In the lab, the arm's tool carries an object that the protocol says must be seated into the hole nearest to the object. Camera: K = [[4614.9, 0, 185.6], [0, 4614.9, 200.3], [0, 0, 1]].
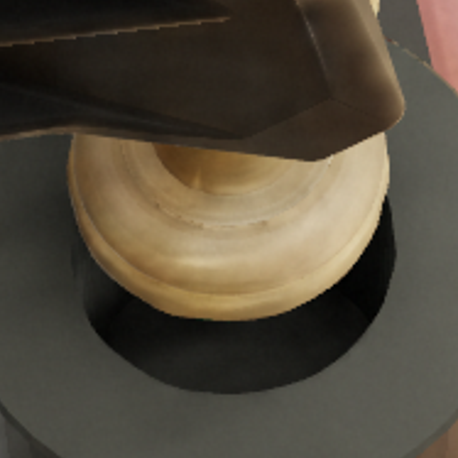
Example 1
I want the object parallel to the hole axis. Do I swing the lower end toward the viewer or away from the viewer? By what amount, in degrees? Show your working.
If it were straight, the object would be seen about 28° from end-on
It's seen about 23° from end-on
Its top leans 28 - 23 = 5° toward the viewer, so its lower end points away from the viewer
Final answer: 5 degrees toward

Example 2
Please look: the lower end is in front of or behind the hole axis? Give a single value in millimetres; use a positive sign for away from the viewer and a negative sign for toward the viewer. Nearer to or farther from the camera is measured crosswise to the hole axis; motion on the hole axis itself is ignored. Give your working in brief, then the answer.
Lower end at (227, 177), hole at (232, 247)
Gap along the axis ≈ 11.4 mm
Pushed straight in, it lands at (229, 232)
Its miss has a component of 14.5 px away from the viewer
Scale that way ≈ 9.19 px/mm
Offset = 14.5 / 9.19 = 1.6 mm
Final answer: 1.6

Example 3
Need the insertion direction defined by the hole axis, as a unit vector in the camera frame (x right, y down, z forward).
[0.02, 0.46, 0.89]

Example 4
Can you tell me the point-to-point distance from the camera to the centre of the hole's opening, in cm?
44.6 cm

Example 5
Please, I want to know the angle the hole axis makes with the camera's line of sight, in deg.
27

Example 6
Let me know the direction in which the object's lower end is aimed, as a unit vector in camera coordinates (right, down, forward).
[0.00, 0.39, 0.92]

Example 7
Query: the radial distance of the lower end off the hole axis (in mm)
1.6
